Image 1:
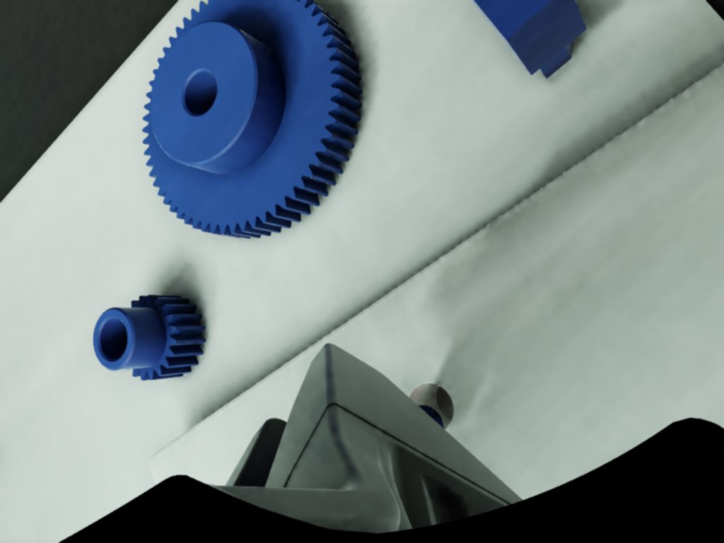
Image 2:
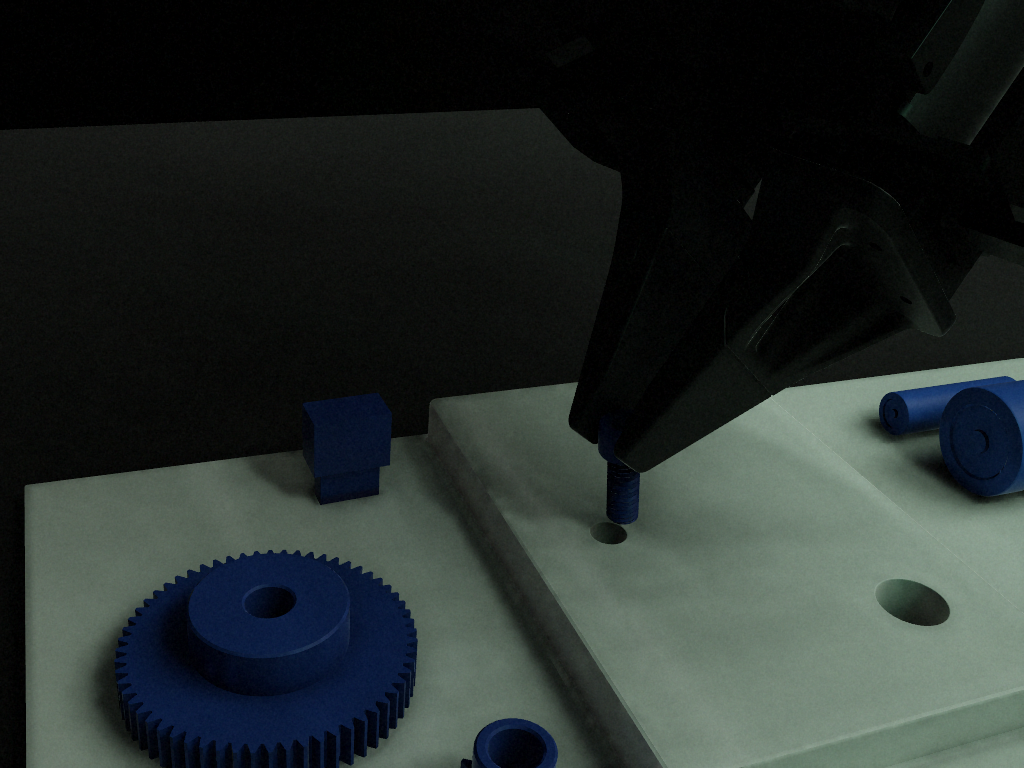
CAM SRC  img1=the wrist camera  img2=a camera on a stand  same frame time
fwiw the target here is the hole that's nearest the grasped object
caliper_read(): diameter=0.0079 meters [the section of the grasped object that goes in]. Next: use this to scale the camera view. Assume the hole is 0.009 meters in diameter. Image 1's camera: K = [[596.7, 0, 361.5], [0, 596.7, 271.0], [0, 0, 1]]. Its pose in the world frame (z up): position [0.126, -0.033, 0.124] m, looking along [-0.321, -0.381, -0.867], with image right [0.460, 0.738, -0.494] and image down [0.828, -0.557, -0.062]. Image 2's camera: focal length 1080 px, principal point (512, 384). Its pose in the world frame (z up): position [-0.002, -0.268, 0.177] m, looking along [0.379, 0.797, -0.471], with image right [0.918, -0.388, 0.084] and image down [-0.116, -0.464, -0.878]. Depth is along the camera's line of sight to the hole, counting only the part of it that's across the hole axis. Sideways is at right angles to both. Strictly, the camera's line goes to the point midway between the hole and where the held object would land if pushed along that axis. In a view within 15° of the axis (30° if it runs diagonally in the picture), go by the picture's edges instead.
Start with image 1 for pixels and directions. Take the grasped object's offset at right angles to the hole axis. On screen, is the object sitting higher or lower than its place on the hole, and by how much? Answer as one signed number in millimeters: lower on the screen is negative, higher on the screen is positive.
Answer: -2.9 mm

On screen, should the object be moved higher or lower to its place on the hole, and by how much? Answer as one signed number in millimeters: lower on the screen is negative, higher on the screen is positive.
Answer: +2.9 mm

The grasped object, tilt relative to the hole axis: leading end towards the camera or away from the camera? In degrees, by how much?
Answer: Towards, 3°

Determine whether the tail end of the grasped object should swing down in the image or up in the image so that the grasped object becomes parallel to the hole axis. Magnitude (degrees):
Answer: Down, 8°

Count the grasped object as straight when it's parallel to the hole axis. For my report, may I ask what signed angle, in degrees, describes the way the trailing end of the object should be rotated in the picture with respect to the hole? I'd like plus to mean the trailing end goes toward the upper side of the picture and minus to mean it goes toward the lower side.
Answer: -8°
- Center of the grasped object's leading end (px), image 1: (424, 427)
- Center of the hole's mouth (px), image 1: (429, 408)
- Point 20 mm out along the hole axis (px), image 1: (379, 425)
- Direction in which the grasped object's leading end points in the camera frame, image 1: [0.58, 0.16, 0.80]
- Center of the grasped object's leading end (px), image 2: (622, 514)
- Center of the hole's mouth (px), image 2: (608, 532)
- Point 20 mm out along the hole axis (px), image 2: (619, 464)
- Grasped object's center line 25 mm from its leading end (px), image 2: (624, 432)
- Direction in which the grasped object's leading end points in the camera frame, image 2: [0.03, 0.84, 0.55]
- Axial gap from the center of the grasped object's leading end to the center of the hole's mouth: 5.1 mm
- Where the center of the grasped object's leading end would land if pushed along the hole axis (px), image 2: (619, 531)
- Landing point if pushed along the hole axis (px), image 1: (435, 423)
